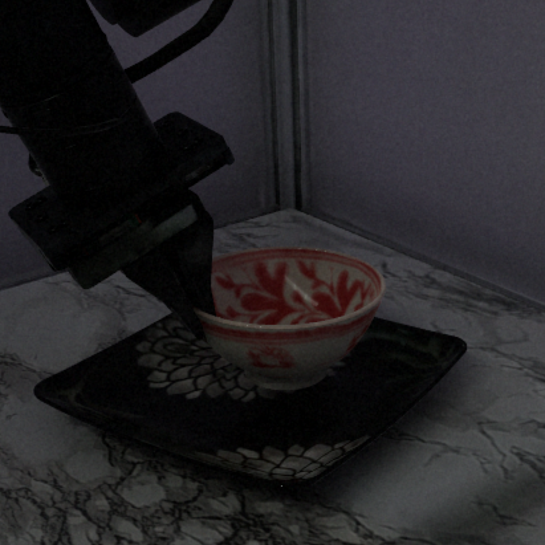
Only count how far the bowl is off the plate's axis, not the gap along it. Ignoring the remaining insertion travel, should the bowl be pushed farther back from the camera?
Yes.

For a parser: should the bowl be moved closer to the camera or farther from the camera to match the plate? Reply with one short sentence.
It should be moved farther from the camera.

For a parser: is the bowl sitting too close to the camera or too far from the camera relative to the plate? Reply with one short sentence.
It is too close to the camera.

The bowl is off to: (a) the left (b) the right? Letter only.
b

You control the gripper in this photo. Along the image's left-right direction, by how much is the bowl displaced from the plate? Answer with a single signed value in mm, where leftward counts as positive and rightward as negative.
-14.5 mm

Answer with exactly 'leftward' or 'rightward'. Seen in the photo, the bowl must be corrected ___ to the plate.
leftward
